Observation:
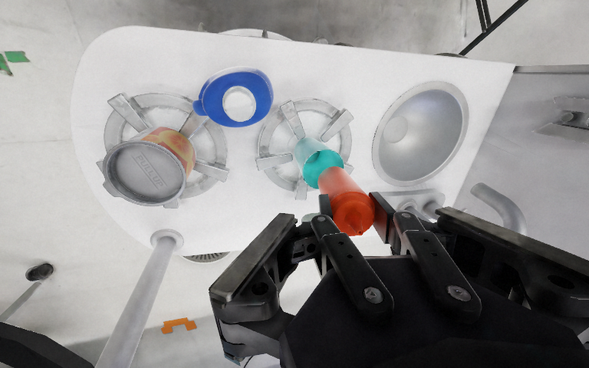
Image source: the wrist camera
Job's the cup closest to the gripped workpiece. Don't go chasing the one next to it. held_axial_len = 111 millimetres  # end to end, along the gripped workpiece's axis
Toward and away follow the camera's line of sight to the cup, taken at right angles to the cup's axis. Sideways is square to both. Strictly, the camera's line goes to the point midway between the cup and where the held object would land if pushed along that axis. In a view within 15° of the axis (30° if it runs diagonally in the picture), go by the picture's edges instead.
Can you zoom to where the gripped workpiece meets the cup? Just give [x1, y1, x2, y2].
[270, 130, 420, 280]
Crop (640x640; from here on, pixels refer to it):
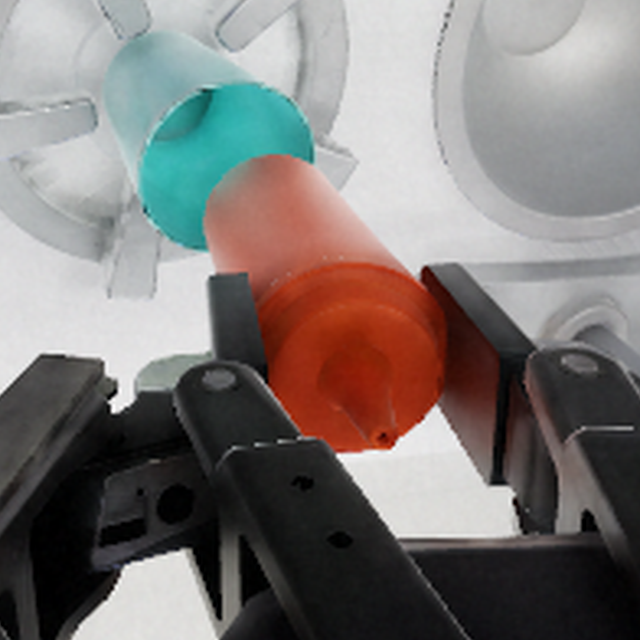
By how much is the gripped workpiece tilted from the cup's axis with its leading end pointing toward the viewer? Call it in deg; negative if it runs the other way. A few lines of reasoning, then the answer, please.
Leading end at (271, 220)
50 mm back along its center line: (308, 288)
If it were straight, that would be at (359, 326)
The difference has a component of 54.5 px toward the viewer
At about 3.76 px/mm, that's 54.5 / 3.76 = 14.5 mm
Its rear end leans asin(14.5 / 50) = 17° that way, so its leading end points away from the viewer
Final answer: -17
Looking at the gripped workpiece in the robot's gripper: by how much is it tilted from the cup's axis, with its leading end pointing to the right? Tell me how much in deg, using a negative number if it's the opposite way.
3
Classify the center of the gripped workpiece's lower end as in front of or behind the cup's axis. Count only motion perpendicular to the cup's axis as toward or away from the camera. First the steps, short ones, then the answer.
Leading end at (271, 220), cup at (227, 171)
Gap along the axis ≈ 7.6 mm
Pushed straight in, it lands at (261, 207)
Its miss has a component of 49.6 px away from the viewer
Scale that way ≈ 3.29 px/mm
Offset = 49.6 / 3.29 = 15.1 mm
Final answer: Behind
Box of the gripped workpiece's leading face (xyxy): [203, 154, 339, 284]
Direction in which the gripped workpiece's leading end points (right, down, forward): [0.02, -0.28, 0.96]
